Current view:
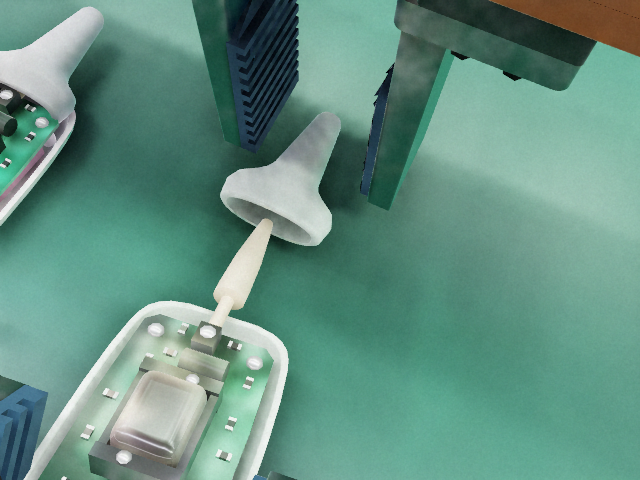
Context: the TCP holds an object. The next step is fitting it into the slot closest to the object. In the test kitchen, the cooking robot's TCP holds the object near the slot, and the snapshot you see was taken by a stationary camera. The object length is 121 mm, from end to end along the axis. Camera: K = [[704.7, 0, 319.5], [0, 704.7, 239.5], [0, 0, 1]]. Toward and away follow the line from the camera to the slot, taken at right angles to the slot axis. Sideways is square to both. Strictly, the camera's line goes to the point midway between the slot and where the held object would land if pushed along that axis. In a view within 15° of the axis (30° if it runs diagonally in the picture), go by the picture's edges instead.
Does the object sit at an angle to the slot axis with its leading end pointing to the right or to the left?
Left

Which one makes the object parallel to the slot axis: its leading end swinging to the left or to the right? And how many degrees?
3° right

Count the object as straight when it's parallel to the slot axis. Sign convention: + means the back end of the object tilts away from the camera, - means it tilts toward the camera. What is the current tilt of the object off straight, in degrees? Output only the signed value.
-18

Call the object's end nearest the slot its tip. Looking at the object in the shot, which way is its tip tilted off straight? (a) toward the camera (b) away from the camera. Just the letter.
b

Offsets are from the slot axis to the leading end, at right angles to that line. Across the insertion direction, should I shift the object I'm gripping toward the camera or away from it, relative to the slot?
I should shift it away from the camera.

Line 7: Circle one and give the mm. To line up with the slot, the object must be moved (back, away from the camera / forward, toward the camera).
Back, away from the camera, 1 mm
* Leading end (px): (267, 223)
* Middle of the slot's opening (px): (268, 219)
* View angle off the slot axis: 62°
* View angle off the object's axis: 45°
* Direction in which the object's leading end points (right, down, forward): [0.27, -0.64, 0.72]
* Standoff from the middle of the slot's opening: 1 mm
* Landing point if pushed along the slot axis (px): (270, 218)
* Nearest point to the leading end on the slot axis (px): (265, 224)
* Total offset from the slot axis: 1 mm
